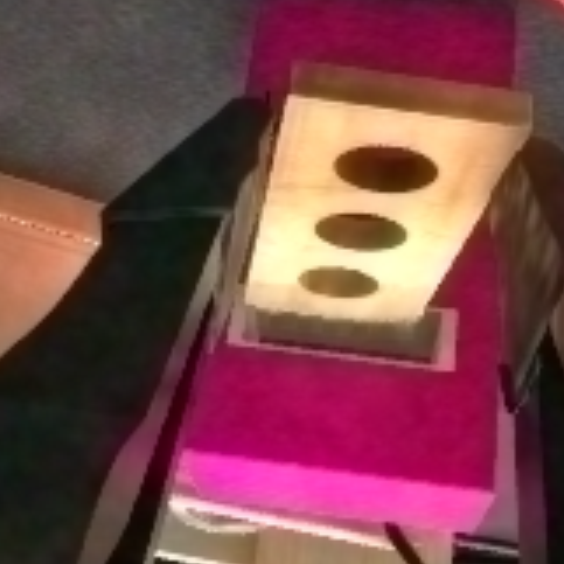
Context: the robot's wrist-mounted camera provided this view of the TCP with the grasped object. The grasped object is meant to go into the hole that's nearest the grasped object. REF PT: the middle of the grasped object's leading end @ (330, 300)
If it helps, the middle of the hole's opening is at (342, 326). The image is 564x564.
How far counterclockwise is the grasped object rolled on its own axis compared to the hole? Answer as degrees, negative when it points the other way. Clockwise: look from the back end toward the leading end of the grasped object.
+2
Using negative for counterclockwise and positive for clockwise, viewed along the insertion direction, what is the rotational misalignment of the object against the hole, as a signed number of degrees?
-2°
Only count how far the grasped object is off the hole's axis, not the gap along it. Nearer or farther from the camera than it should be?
farther
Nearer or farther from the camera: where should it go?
nearer
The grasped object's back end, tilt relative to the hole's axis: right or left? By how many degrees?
8° right
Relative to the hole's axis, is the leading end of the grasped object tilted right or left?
left
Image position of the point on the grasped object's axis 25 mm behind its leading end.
(353, 241)
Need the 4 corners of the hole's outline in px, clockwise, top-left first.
(250, 289), (442, 312), (438, 365), (241, 341)
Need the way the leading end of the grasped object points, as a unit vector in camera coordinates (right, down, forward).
[-0.12, 0.52, 0.85]
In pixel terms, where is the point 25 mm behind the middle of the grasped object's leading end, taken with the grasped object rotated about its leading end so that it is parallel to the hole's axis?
(328, 242)
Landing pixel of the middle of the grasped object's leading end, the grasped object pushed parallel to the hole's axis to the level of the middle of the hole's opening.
(330, 303)
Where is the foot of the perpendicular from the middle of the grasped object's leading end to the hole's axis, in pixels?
(342, 323)
